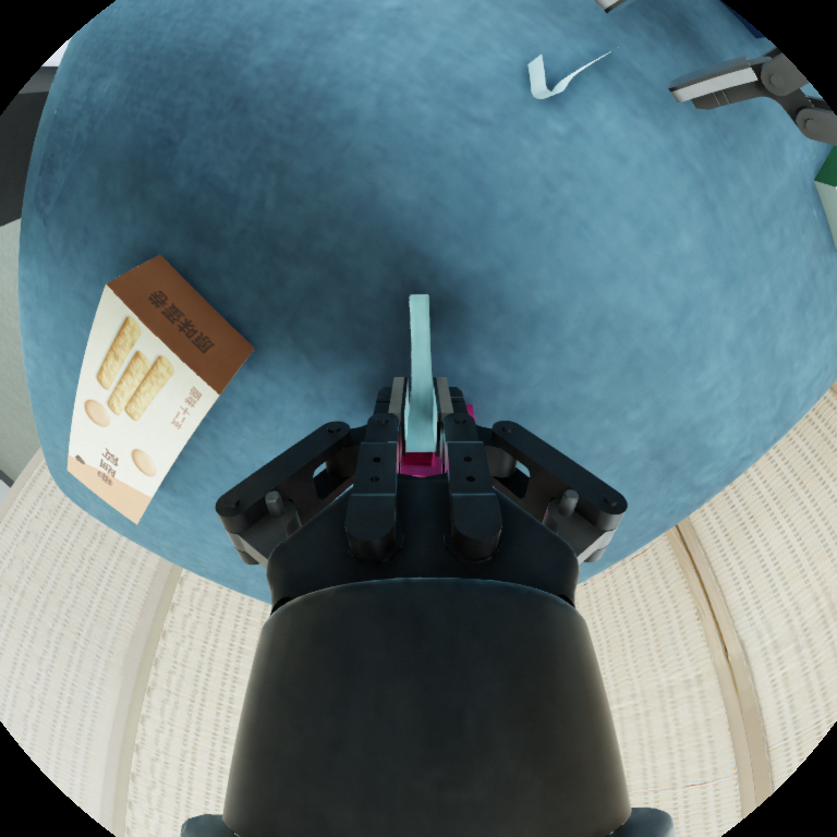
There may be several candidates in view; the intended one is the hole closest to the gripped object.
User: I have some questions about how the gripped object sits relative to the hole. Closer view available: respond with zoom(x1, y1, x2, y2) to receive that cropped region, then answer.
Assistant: zoom(280, 270, 520, 510)
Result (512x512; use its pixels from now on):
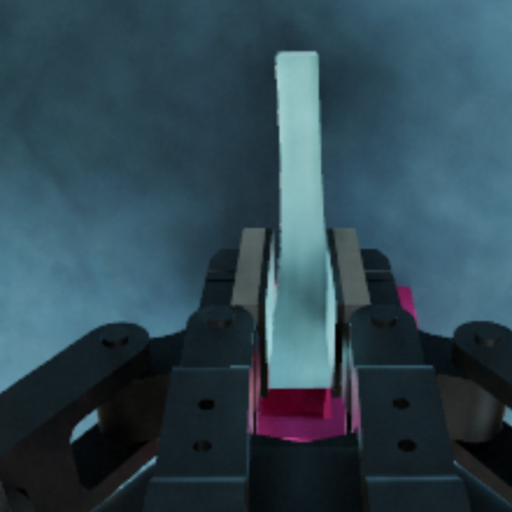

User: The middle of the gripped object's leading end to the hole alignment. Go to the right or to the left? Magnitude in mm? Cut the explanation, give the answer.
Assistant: Right, 0.4 mm

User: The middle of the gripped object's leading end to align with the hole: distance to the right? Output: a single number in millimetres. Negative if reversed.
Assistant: 0.4

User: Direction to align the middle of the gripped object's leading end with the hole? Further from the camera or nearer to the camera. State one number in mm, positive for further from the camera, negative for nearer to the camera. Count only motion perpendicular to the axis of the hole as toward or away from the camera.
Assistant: -2.0

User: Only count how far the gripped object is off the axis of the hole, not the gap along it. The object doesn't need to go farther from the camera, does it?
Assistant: No, it doesn't.

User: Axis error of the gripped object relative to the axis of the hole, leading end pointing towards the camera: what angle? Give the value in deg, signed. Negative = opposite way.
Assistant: 16

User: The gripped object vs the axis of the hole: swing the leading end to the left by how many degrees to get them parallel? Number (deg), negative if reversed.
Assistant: 5

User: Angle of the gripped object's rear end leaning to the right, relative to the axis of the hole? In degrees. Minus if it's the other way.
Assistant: -5

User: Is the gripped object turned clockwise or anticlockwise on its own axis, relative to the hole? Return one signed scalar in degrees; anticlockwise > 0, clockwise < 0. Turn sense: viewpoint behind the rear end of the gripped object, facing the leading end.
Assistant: 0

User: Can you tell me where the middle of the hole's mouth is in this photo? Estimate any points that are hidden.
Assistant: x=296, y=388

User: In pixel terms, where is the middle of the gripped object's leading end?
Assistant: x=295, y=370

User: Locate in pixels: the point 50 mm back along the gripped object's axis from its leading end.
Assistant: x=291, y=169

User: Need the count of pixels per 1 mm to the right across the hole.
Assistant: 4.0

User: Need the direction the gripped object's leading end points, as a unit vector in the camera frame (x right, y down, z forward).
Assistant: [0.02, 0.92, 0.39]

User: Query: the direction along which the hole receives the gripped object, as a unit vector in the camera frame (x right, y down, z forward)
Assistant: [-0.06, 0.77, 0.63]

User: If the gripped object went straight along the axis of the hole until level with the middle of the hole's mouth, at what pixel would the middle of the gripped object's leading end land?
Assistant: x=294, y=382

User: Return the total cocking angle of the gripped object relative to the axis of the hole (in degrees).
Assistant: 17 deg
